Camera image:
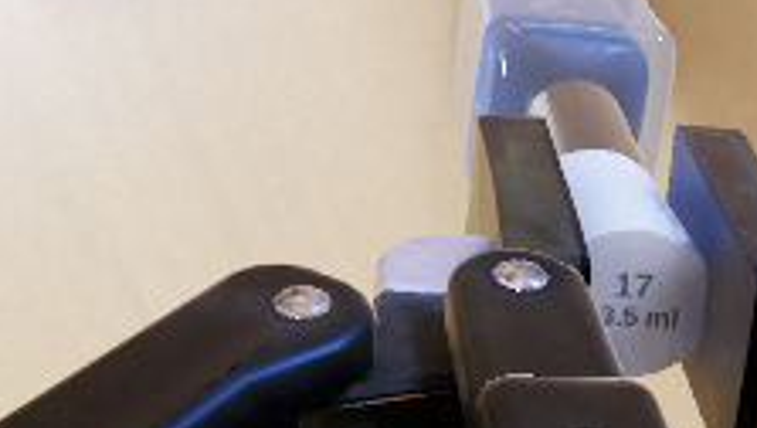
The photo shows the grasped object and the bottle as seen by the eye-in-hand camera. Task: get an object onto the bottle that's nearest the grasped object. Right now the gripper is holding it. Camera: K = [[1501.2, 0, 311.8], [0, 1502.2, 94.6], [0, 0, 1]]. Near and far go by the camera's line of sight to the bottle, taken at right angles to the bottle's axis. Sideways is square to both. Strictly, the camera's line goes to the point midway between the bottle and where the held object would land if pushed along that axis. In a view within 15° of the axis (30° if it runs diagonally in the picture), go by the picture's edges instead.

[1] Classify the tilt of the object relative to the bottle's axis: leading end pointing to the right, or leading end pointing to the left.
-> Left
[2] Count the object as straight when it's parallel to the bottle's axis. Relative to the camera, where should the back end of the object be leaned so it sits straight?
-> Away from the camera
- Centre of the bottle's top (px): (601, 200)
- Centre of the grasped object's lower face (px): (590, 218)
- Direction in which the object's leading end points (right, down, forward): [0.03, -0.23, 0.97]
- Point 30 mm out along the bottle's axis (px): (645, 321)
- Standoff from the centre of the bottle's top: 0.0034 m
